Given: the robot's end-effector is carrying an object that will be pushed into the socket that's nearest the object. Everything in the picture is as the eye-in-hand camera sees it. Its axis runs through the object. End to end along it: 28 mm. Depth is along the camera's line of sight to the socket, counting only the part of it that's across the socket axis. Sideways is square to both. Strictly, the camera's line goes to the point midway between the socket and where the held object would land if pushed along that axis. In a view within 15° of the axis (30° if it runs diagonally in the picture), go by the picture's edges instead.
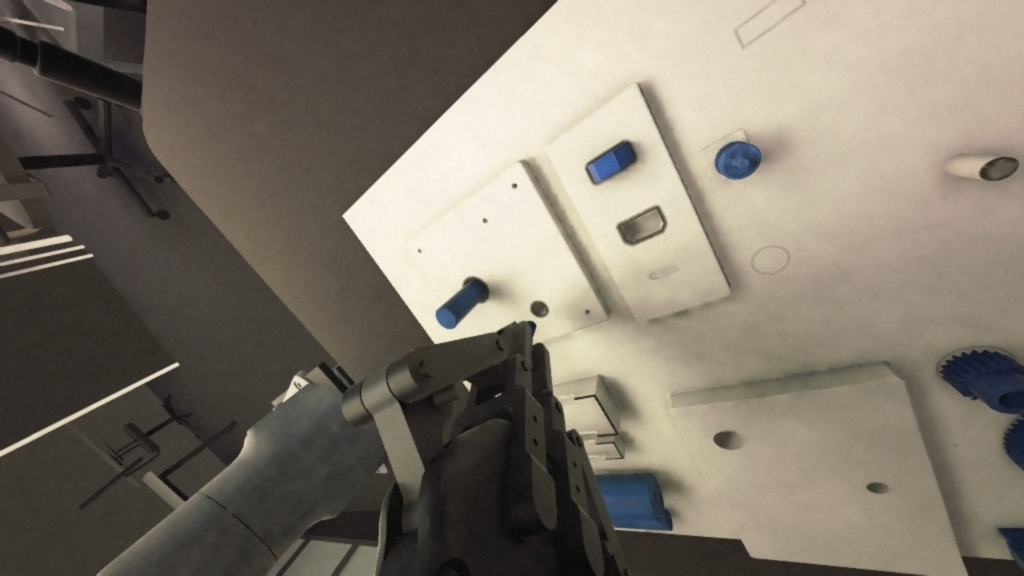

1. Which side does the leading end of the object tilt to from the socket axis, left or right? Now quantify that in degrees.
Unclear from this view: somewhere between 13° left and 22° right. A closer look or another angle would help.
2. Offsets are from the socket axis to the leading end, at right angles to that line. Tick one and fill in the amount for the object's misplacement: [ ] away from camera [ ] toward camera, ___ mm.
Away from camera, 1.7 mm
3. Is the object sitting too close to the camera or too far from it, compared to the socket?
Too far
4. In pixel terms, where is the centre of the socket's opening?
[539, 309]
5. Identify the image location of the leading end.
[530, 325]
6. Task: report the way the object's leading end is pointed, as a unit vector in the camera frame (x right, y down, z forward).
[0.27, -0.47, 0.84]
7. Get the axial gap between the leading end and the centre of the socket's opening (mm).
17.7 mm
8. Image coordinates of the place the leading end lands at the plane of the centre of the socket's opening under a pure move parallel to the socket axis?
[538, 311]
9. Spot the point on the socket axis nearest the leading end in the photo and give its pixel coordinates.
[531, 323]
